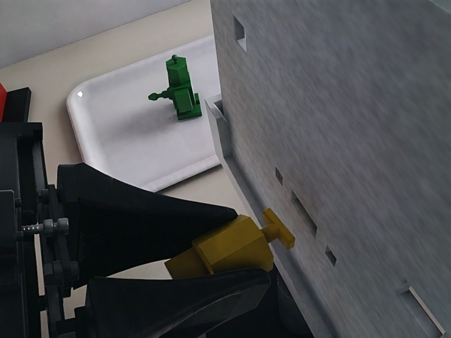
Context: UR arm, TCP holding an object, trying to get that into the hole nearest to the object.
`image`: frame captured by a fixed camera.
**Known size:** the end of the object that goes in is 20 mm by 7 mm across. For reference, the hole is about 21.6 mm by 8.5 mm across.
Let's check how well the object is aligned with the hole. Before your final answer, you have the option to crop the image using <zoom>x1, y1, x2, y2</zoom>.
<zoom>140, 120, 350, 330</zoom>
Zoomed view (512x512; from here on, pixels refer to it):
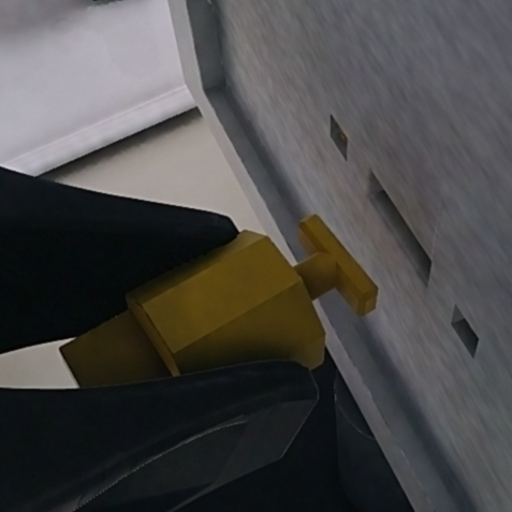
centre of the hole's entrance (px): (396, 226)
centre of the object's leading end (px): (347, 258)
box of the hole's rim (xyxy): [367, 168, 429, 286]
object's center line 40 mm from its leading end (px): (155, 368)
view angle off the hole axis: 72°
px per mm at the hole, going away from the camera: 1.7
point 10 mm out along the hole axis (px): (346, 246)
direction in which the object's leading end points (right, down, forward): [0.86, -0.43, 0.30]
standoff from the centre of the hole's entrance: 1.0 cm
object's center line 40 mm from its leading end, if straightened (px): (140, 341)

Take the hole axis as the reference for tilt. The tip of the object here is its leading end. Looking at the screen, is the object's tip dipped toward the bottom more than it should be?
No

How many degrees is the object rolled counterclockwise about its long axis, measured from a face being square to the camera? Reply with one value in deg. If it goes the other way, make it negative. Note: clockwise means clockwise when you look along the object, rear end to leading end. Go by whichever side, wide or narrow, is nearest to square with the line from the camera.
25

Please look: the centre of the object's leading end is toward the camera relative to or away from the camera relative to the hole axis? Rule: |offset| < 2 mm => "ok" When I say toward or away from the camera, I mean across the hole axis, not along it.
away

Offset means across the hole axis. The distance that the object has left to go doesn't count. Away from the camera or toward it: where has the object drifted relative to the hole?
Away from it

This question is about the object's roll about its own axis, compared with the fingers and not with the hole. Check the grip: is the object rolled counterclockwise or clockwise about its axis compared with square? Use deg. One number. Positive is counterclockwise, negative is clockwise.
-1

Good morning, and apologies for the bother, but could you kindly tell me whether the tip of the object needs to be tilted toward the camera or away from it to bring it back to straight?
Toward

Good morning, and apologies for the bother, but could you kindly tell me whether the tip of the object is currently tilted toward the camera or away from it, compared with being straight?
Away
